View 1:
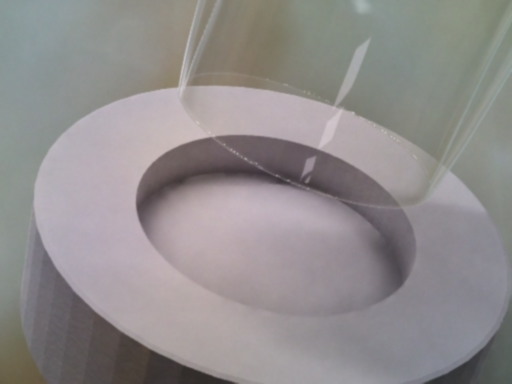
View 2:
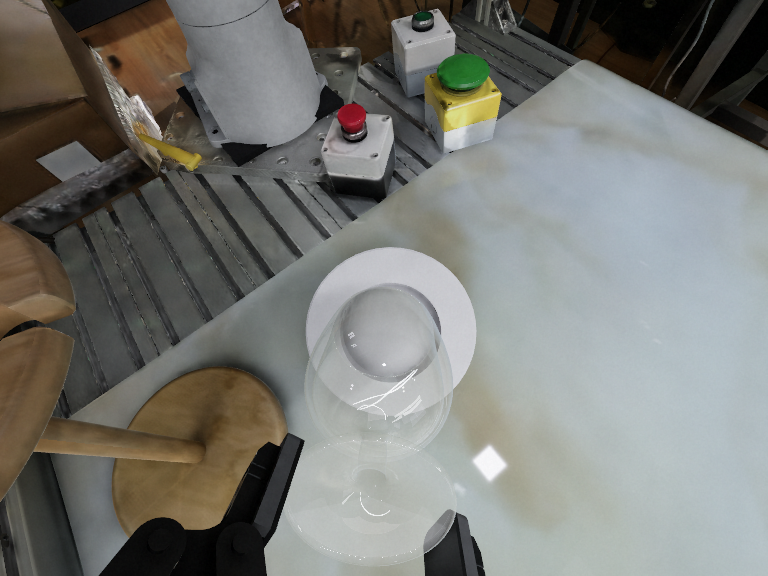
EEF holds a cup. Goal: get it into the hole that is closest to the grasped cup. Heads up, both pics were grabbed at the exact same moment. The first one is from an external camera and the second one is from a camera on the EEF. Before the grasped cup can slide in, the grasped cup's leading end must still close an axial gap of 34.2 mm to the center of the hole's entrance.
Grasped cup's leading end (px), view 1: (306, 137)
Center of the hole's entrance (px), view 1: (277, 218)
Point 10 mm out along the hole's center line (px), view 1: (285, 190)
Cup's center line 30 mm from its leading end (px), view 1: (350, 35)
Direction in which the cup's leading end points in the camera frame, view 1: [-0.36, 0.85, 0.38]
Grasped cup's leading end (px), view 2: (383, 334)
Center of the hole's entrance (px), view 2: (390, 333)
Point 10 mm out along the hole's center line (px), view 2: (390, 335)
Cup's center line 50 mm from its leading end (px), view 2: (380, 373)
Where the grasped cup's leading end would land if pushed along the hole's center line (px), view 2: (384, 325)
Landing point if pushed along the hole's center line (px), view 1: (279, 235)

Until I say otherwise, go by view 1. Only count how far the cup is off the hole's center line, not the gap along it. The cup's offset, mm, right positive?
1.7 mm

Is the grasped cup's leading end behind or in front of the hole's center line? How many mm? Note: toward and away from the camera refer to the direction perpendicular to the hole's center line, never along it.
In front, 8.0 mm

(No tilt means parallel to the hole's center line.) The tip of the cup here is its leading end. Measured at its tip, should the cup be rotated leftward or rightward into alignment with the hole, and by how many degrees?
Rightward, 8°

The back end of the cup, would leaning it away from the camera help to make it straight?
No

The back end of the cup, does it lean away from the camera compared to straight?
Yes

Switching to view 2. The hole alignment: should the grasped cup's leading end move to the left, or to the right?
Right

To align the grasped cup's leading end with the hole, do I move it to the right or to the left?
Right
